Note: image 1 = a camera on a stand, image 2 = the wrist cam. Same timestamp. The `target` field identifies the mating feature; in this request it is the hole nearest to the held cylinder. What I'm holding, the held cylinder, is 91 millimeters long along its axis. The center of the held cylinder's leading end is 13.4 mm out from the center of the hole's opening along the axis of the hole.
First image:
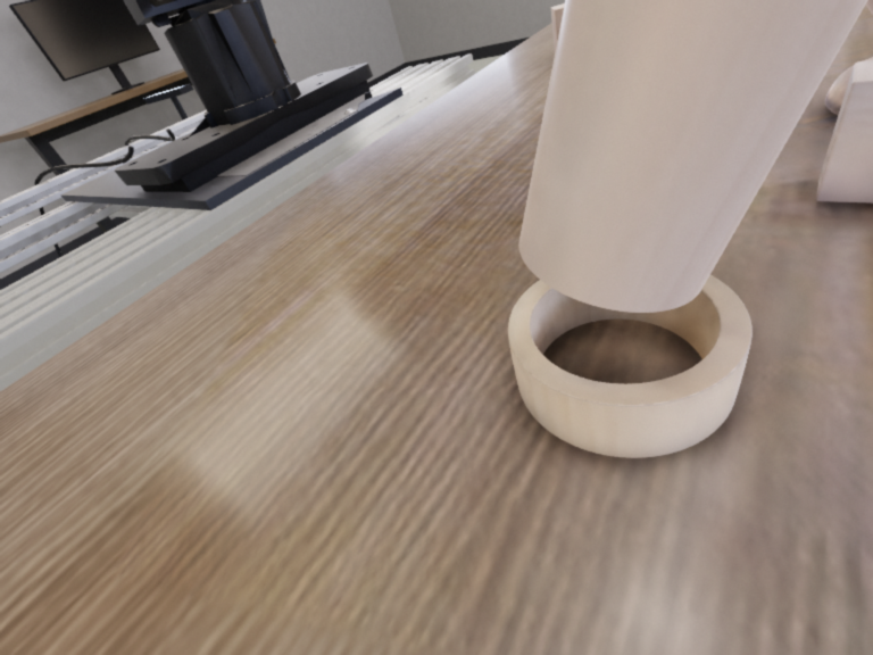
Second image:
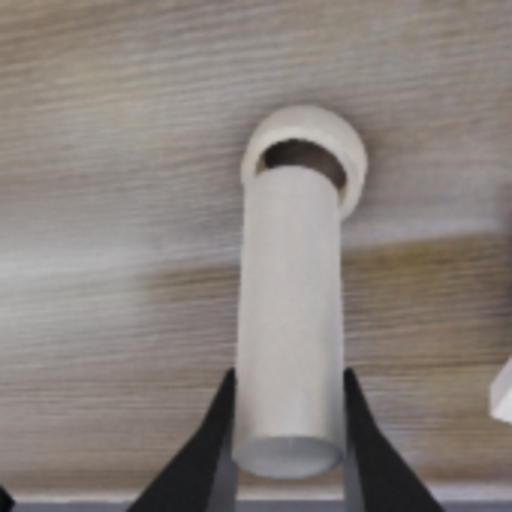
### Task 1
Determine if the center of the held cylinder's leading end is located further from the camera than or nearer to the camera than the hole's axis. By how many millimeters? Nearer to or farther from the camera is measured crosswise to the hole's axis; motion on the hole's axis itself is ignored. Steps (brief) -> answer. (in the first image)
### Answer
The first image: leading end at (607, 255), hole at (618, 316)
The second image: leading end at (291, 199), hole at (300, 182)
Let g be the gap along the axis, d the offset away from the first image's camera, and s the offset to the right in the first image
s ≈ -1.7 mm
In the first image it looks 10.6 mm out along the axis: 0.76 g + 0.65 d + 0.01 s = 10.6
In the second image it looks 6.3 mm out along the axis: 0.57 g - 0.62 d + 0.54 s = 6.3
Solving: g = 13.4 mm, d = 0.7 mm
Answer: further, 0.7 mm

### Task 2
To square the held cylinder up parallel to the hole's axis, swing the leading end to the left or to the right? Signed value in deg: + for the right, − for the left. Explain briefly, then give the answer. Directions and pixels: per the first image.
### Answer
Leading end at (607, 255)
30 mm back along its center line: (681, 49)
If it were straight, that would be at (605, 56)
The difference has a component of 79.0 px to the right
At about 9.01 px/mm, that's 79.0 / 9.01 = 8.8 mm
Its tail end leans asin(8.8 / 30) = 17° that way, so its leading end points to the left
Answer: 17

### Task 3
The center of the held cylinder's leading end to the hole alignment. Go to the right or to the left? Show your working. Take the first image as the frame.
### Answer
Leading end at (607, 255), hole at (618, 316)
Gap along the axis ≈ 13.4 mm
Pushed straight in, it lands at (608, 314)
Its miss has a component of 9.8 px to the left
Scale that way ≈ 5.71 px/mm
Offset = 9.8 / 5.71 = 1.7 mm
Answer: right
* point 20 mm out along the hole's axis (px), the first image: (618, 221)
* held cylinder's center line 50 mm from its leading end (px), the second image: (291, 327)
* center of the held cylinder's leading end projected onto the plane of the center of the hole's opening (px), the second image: (299, 177)

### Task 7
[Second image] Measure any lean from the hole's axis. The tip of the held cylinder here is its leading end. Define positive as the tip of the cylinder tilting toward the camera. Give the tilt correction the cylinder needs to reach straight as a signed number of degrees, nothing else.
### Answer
-10

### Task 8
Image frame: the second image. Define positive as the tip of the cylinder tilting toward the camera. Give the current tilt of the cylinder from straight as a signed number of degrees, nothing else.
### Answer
10

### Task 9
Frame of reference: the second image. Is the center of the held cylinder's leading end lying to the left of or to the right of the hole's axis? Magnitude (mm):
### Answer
left, 0.8 mm

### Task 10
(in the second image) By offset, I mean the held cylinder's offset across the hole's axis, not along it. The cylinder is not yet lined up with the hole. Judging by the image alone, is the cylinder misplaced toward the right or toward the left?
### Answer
Toward the left

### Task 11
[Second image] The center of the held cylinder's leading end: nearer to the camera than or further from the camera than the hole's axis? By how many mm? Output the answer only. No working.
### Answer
nearer, 1.7 mm

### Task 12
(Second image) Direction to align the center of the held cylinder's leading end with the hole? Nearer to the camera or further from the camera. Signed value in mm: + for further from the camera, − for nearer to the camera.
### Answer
1.7
